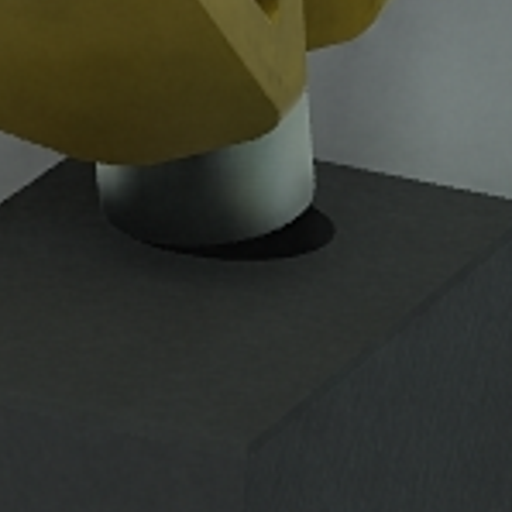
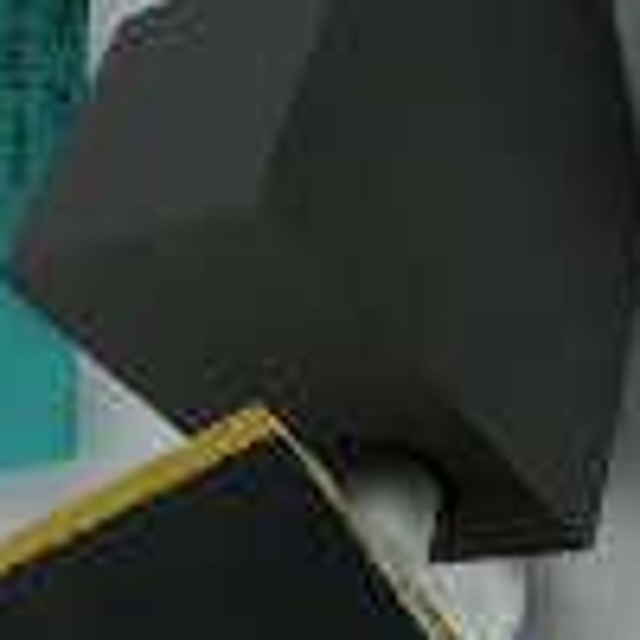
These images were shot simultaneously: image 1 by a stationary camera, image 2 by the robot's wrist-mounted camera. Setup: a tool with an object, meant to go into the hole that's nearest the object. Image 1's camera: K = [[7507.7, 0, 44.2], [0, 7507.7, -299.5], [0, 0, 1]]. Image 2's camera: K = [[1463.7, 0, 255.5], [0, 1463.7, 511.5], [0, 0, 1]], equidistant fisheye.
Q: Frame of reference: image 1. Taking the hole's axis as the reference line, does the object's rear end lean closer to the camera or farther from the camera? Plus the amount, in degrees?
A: closer, 5°
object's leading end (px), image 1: (208, 205)
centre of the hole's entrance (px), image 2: (387, 482)
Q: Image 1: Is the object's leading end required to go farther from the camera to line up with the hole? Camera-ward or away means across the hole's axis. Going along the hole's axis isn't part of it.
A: yes
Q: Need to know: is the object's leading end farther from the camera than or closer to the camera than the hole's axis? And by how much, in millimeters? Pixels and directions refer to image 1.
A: closer, 2.6 mm
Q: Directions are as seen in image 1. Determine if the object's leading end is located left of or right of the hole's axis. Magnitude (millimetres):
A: left, 1.1 mm
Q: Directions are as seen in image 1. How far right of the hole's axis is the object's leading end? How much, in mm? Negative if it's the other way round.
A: -1.1
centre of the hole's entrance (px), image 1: (223, 222)
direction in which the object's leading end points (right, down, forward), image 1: [0.09, 0.94, 0.34]
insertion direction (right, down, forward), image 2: [0.28, -0.86, 0.44]
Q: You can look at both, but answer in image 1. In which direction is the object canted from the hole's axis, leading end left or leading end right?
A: right
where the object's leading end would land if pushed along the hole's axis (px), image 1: (206, 233)
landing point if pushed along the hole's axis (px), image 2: (372, 466)
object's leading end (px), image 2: (367, 484)
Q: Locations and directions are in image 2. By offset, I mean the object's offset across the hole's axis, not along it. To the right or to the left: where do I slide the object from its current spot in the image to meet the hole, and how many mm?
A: To the right, 1.8 mm
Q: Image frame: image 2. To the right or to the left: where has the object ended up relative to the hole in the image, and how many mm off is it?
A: To the left, 1.8 mm
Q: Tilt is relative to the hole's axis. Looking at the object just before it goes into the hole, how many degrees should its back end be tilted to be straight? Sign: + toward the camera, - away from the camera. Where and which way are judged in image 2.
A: -10°
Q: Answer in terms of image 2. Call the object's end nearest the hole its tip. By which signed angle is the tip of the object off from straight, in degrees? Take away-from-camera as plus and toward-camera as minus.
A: +10°
